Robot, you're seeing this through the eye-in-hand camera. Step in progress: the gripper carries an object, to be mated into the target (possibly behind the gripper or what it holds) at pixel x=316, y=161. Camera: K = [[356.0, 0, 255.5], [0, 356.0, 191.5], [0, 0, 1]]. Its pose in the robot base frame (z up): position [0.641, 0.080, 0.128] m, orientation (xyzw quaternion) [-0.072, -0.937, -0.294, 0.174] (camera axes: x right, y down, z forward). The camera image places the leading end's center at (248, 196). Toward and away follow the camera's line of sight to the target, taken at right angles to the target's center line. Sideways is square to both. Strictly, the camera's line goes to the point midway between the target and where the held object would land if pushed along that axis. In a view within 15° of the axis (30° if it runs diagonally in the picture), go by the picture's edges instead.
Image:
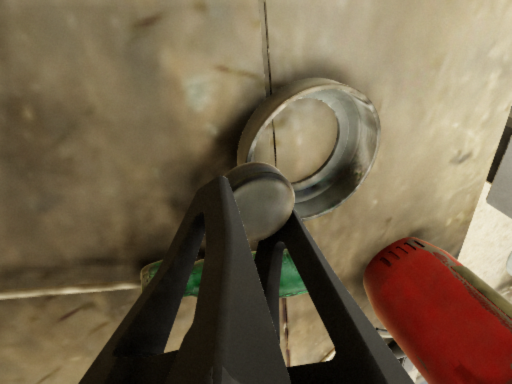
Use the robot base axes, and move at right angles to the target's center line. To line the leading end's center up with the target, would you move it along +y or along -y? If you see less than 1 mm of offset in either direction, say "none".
-y
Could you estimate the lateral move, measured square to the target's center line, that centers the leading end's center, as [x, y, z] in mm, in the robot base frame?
[-30.6, -8.2, 0.0]
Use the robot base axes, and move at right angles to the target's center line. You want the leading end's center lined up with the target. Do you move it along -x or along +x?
-x
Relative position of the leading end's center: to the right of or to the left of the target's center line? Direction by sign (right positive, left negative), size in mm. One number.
-30.0
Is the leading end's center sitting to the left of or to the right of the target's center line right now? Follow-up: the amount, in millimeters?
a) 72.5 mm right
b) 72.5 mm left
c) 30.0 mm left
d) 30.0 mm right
c
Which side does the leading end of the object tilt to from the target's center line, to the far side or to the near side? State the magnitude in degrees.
0 degrees
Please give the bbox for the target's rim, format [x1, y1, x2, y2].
[249, 90, 377, 219]
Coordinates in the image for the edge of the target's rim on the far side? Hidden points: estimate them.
(344, 199)
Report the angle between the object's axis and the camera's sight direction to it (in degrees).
40 degrees
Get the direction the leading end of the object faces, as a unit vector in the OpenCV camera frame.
[-0.36, -0.53, 0.77]
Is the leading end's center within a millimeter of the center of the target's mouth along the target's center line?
yes
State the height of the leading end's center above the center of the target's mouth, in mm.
0.7 mm
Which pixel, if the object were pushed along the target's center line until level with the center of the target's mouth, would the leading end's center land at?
(247, 195)
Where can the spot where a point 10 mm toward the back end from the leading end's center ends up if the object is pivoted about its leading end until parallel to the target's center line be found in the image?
(257, 210)
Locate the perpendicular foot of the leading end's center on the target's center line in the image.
(317, 161)
